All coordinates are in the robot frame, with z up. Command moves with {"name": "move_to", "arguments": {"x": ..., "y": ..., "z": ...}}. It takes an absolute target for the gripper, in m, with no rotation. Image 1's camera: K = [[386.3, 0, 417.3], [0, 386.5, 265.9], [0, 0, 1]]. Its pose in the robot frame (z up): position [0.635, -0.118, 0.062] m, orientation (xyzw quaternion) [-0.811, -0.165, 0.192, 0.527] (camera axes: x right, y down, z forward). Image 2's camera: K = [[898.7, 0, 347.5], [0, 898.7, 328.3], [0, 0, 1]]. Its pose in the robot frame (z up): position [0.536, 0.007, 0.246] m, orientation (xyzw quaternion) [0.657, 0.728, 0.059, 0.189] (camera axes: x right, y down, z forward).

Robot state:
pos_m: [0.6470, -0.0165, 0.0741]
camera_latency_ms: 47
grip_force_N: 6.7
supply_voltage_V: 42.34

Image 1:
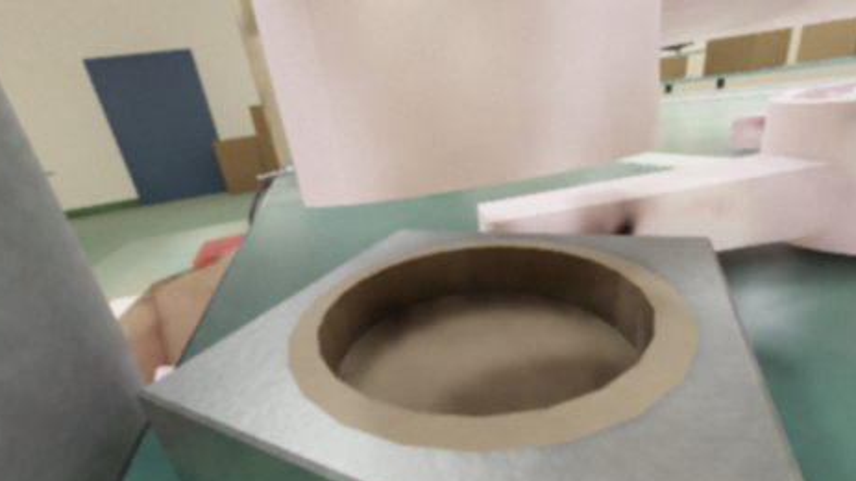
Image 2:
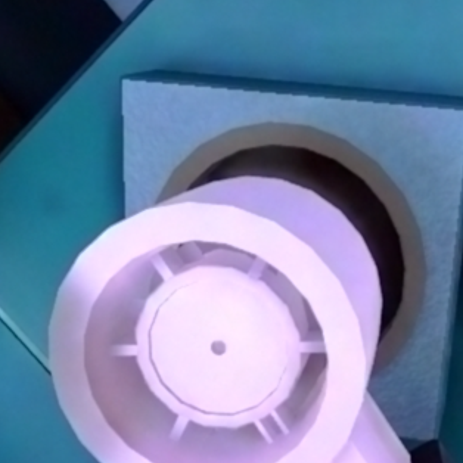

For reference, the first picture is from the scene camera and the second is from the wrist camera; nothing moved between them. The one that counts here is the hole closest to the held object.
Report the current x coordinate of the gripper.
0.6470
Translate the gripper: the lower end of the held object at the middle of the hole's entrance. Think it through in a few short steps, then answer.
Now at [0.6470, -0.0165, 0.0741]
Move by [-0.0010, -0.0007, -0.0262]
x: 0.6470 - 0.0010 = 0.6460
y: -0.0165 - 0.0007 = -0.0172
z: 0.0741 - 0.0262 = 0.0479
=> {"name": "move_to", "arguments": {"x": 0.6460, "y": -0.0172, "z": 0.0479}}
